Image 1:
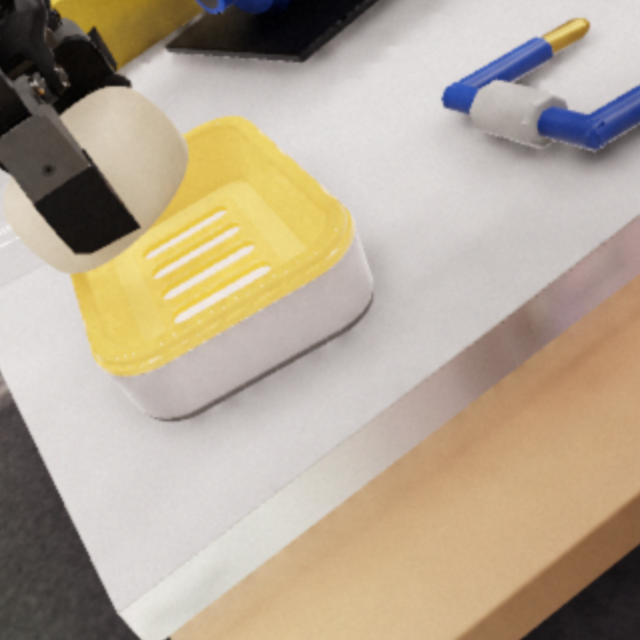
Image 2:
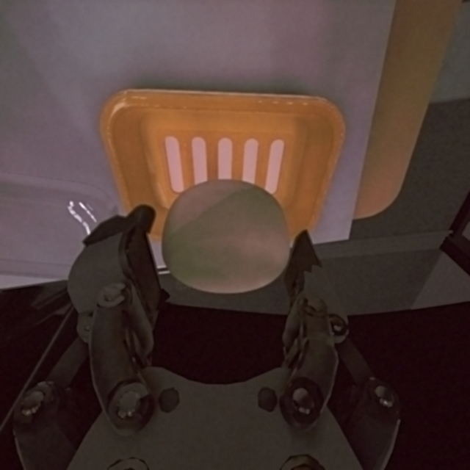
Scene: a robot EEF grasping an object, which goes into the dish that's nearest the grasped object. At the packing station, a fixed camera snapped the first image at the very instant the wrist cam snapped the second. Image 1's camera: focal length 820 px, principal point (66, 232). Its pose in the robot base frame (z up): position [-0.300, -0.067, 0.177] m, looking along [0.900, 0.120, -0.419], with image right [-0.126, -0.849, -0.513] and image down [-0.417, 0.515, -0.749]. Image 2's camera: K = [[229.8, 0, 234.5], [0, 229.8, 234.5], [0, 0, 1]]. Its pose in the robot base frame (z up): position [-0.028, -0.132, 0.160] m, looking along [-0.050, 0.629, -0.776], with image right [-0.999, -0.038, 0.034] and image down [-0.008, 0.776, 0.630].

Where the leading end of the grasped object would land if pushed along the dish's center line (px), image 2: (226, 206)
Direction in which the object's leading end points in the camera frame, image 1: [0.69, 0.62, 0.37]
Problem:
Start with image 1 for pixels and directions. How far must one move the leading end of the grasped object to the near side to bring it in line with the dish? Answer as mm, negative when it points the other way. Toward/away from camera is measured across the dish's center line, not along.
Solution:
-0.9
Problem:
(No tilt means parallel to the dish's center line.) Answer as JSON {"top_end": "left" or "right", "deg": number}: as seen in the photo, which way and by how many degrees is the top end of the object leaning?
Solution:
{"top_end": "left", "deg": 13}
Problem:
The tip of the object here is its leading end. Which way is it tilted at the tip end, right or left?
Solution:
right
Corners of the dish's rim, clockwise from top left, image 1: (63, 211), (224, 113), (344, 227), (110, 362)
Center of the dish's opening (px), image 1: (176, 217)
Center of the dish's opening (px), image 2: (225, 185)
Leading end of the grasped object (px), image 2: (226, 221)
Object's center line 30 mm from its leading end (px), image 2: (225, 265)
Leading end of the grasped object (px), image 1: (122, 206)
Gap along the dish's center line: 16.3 mm
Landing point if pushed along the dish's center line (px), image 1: (143, 239)
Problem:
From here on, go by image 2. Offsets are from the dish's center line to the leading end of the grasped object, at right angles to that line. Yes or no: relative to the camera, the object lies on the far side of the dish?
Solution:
Yes
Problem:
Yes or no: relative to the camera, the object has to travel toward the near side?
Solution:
Yes
